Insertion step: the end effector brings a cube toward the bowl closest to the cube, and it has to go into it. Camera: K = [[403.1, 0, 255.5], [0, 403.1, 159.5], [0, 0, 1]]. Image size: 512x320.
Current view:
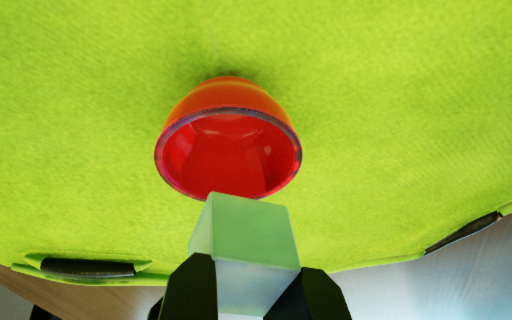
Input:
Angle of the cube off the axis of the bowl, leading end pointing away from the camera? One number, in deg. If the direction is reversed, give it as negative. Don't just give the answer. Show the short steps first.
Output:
Leading end at (236, 223)
20 mm back along its center line: (242, 280)
If it were straight, that would be at (238, 286)
The difference has a component of 5.2 px toward the camera
At about 1.55 px/mm, that's 5.2 / 1.55 = 3.4 mm
Its tail end leans asin(3.4 / 20) = 10° that way, so its leading end points away from the camera
So: +10
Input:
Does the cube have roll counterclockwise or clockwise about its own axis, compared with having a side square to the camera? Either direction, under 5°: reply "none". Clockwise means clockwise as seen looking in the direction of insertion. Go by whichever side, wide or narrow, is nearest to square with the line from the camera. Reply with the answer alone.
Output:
clockwise
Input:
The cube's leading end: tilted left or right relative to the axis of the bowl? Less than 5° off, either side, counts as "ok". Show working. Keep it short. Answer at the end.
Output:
Leading end at (236, 223)
20 mm back along its center line: (242, 280)
If it were straight, that would be at (238, 286)
The difference has a component of 4.1 px right
At about 3.71 px/mm, that's 4.1 / 3.71 = 1.1 mm
Its tail end leans asin(1.1 / 20) = 3° that way, so its leading end points left
So: ok
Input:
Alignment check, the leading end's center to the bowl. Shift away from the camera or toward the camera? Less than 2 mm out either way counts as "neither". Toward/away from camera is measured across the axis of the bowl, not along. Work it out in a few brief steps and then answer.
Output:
Leading end at (236, 223), bowl at (229, 163)
Gap along the axis ≈ 18.2 mm
Pushed straight in, it lands at (235, 176)
Its miss has a component of 13.6 px away from the camera
Scale that way ≈ 1.93 px/mm
Offset = 13.6 / 1.93 = 7.0 mm
So: toward
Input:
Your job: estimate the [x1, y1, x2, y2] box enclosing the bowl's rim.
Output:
[162, 114, 294, 201]
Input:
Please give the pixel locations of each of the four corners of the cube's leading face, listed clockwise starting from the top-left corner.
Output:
(209, 189), (288, 205), (259, 252), (187, 241)
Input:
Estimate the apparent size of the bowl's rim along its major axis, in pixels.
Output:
133 px
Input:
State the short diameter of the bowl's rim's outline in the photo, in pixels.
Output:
87 px
